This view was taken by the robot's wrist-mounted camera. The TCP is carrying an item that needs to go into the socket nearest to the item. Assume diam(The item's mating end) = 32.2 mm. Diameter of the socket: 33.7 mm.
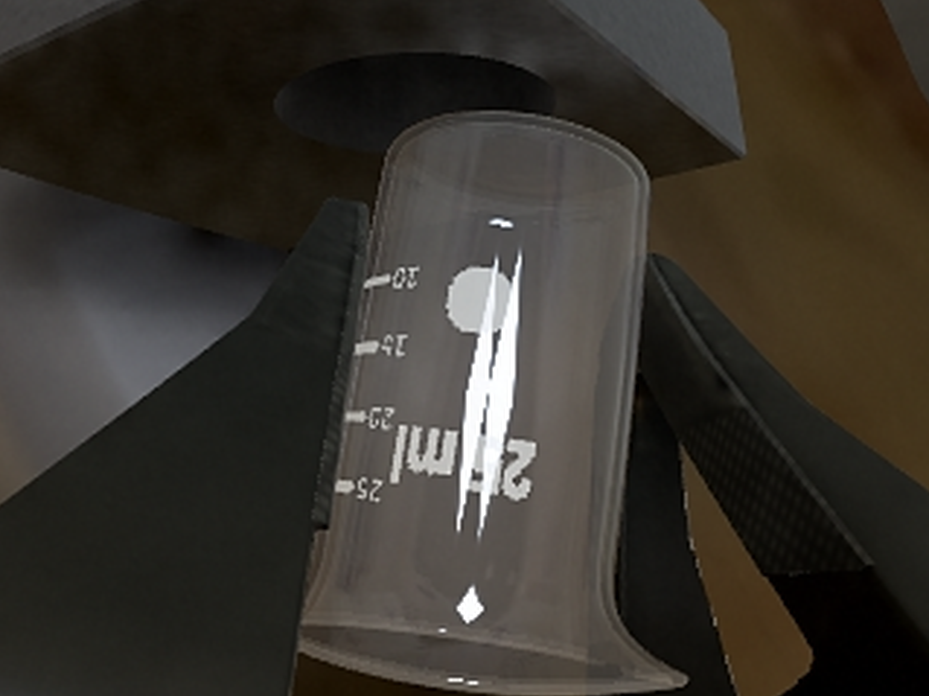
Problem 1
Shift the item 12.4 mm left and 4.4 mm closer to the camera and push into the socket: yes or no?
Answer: No. Swing the item's rear end 11° right and 5° farther from the camera, pivoting on its leading end. Then make that move, and push it straight in.
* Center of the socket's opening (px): (415, 110)
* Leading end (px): (520, 158)
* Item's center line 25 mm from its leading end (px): (493, 359)
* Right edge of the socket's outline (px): (556, 103)
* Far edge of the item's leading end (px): (515, 200)
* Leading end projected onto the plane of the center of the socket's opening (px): (517, 118)
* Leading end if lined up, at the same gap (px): (416, 151)
